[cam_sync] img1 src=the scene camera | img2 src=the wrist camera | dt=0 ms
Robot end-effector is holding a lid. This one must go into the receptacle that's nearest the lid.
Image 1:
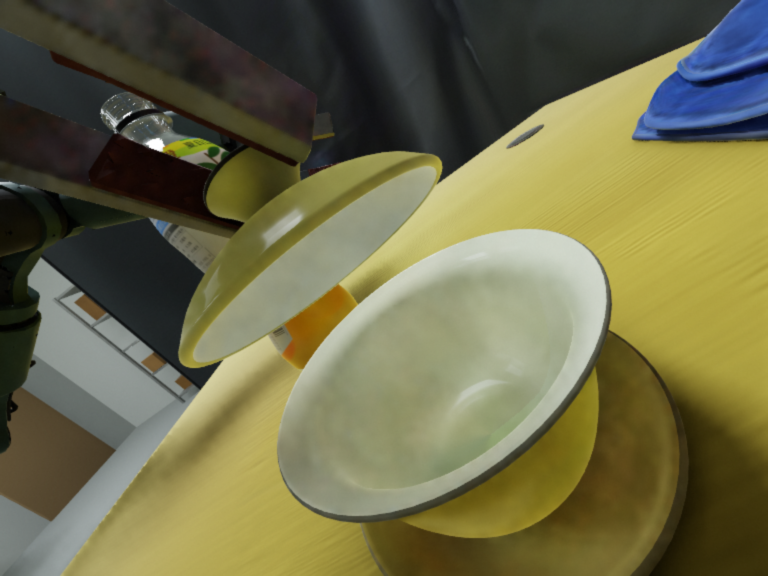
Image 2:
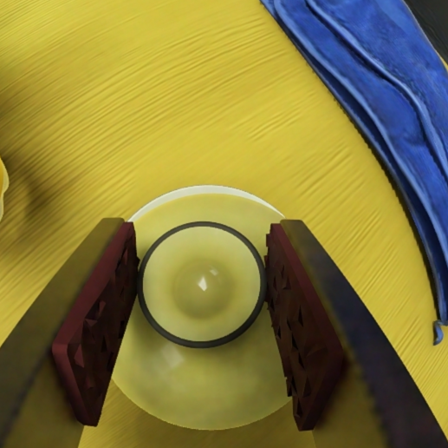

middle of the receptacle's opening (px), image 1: (410, 327)
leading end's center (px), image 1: (330, 270)
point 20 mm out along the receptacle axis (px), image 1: (367, 271)
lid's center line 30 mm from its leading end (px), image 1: (257, 182)
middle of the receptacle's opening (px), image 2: (216, 297)
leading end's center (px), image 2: (209, 305)
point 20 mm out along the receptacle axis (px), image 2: (231, 297)
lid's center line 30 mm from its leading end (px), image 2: (201, 282)
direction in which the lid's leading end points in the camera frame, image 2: [0.08, 0.31, 0.95]
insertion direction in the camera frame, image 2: [-0.19, 0.12, 0.97]
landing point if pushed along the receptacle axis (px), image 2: (195, 303)
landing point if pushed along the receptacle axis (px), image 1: (385, 337)

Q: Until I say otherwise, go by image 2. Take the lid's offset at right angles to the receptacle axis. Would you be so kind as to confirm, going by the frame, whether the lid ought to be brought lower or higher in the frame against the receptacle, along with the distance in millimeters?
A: Higher, 3 mm

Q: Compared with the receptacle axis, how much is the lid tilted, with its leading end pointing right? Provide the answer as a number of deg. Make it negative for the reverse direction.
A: 15

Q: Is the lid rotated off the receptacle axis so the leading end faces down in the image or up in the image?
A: down

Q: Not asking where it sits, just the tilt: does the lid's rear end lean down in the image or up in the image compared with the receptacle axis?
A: up
